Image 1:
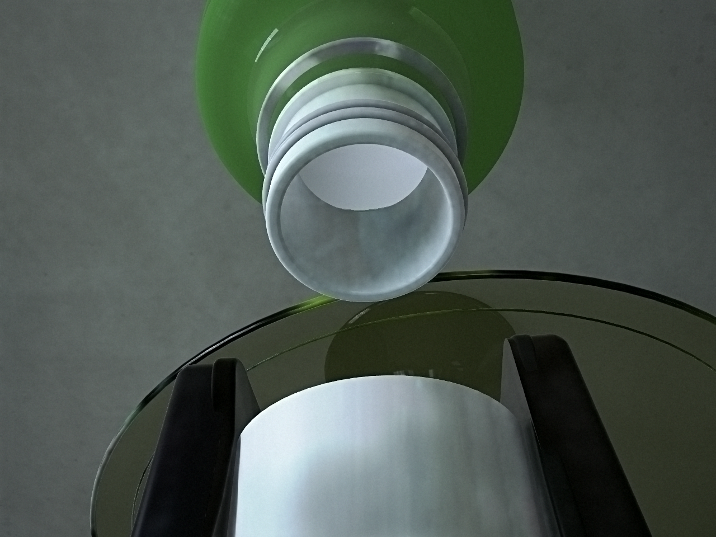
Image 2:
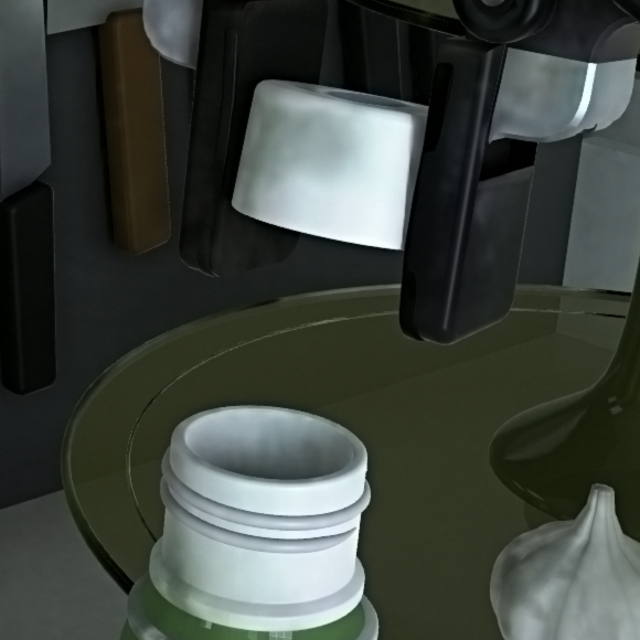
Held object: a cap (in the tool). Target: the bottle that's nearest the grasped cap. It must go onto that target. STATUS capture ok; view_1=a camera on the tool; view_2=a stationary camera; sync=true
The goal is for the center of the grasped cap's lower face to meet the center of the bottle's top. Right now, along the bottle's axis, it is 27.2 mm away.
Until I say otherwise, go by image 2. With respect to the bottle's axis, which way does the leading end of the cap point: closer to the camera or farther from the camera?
closer
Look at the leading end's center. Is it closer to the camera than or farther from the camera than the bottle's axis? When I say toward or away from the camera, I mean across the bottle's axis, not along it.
farther
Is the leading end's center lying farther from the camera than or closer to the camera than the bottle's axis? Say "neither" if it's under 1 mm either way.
farther
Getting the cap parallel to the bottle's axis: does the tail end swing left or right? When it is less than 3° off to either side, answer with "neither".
left
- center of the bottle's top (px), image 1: [365, 225]
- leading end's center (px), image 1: [380, 460]
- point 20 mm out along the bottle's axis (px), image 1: [371, 323]
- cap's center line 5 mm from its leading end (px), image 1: [383, 506]
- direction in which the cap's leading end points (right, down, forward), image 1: [-0.03, -0.70, 0.72]
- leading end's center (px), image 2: [342, 225]
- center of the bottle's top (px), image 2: [269, 441]
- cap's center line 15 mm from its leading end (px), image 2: [364, 114]
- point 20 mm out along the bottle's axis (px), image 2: [283, 297]
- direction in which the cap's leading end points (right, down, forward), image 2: [-0.18, 0.97, 0.13]
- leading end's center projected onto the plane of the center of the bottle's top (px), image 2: [323, 416]
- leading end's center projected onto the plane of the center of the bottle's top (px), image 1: [370, 301]
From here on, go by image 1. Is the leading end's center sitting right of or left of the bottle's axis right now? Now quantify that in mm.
0 mm
